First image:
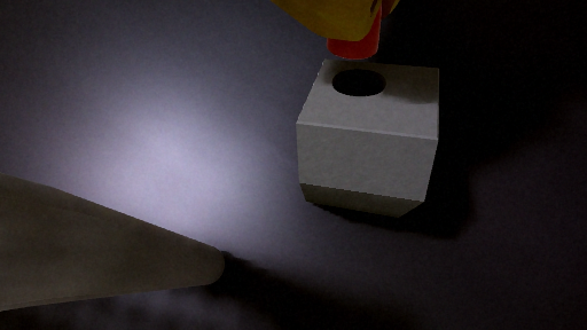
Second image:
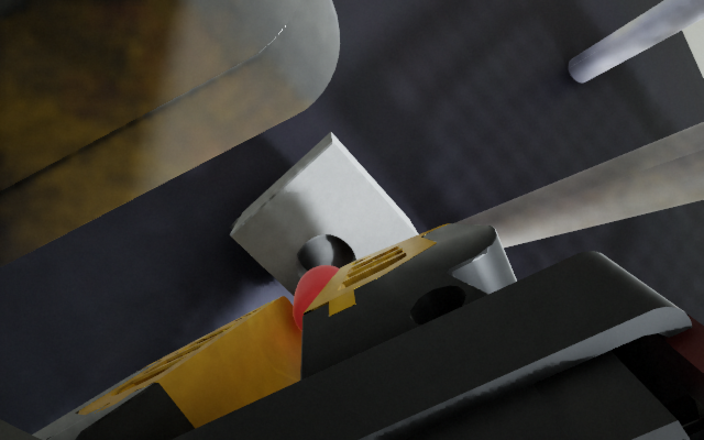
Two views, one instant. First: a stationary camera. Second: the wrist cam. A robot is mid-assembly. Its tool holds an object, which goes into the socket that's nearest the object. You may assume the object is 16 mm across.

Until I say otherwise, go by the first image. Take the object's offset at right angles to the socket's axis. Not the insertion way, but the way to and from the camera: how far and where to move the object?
3.5 mm closer to the camera
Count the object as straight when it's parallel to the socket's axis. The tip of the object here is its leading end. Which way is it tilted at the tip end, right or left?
left
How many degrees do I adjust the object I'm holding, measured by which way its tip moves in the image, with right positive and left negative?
4°
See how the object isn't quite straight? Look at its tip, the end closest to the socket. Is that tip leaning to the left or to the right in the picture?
Left
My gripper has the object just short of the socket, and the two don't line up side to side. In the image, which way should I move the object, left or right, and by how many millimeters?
Right, 2.9 mm
